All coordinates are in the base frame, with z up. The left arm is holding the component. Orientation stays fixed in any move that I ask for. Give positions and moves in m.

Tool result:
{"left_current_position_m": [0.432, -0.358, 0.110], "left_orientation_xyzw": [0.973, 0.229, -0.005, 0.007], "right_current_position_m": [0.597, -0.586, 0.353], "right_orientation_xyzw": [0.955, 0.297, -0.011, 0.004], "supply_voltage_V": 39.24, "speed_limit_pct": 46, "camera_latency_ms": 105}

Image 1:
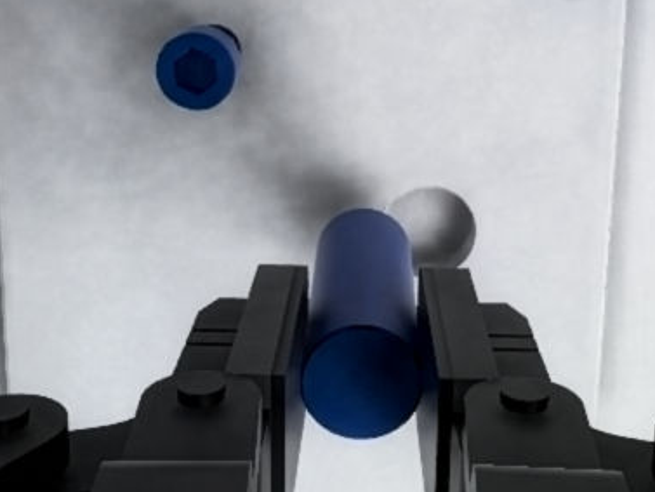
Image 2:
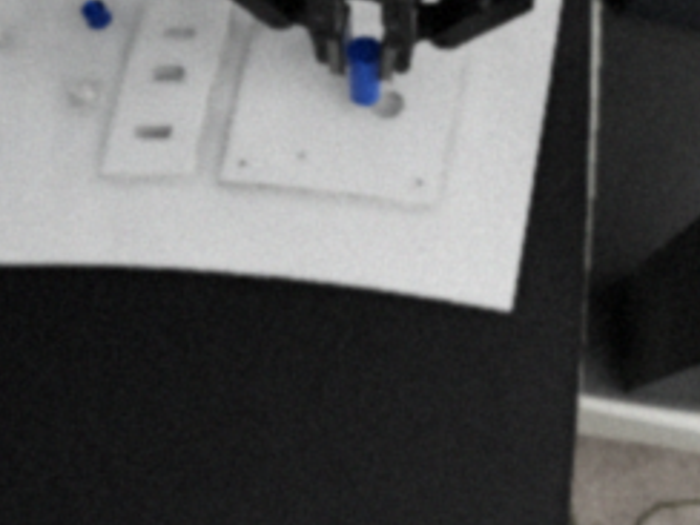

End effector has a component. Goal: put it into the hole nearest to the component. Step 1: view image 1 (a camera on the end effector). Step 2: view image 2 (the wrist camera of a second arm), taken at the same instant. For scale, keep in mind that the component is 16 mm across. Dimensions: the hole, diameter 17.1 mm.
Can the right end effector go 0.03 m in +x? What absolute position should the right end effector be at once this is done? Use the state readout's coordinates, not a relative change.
[0.627, -0.586, 0.353]
